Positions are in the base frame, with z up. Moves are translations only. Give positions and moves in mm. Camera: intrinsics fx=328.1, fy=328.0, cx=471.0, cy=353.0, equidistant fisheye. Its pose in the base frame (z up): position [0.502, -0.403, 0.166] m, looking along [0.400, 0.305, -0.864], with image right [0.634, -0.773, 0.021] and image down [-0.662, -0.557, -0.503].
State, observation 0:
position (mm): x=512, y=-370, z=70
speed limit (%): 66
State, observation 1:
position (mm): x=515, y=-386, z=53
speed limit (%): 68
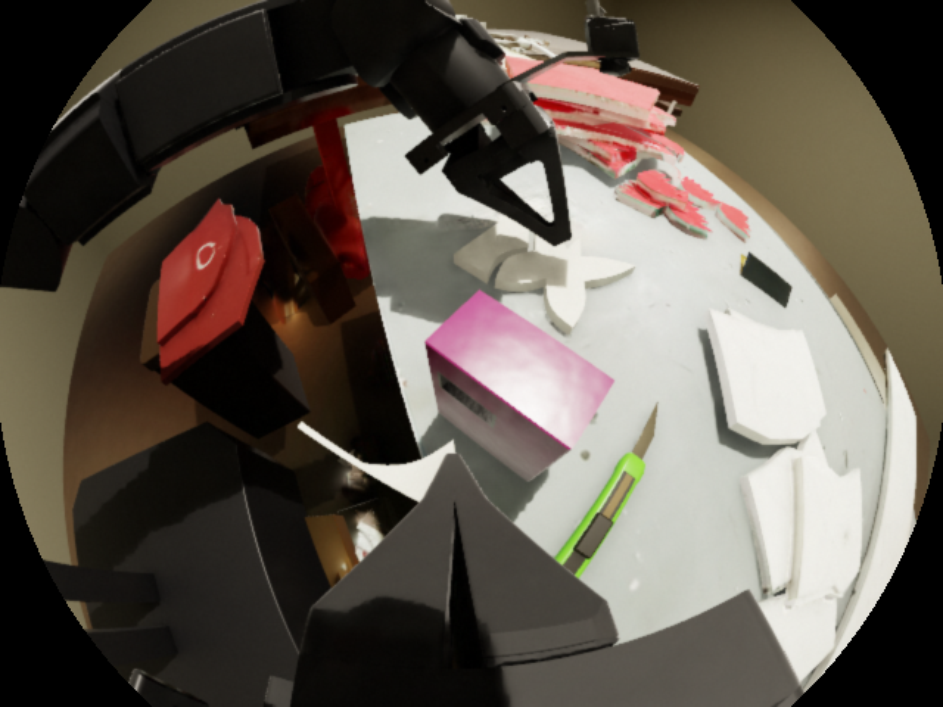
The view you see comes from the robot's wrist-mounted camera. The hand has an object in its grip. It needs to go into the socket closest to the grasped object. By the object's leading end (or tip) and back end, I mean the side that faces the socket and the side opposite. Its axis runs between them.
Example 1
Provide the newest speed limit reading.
68%

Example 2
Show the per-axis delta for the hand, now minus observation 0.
x=3, y=-16, z=-17
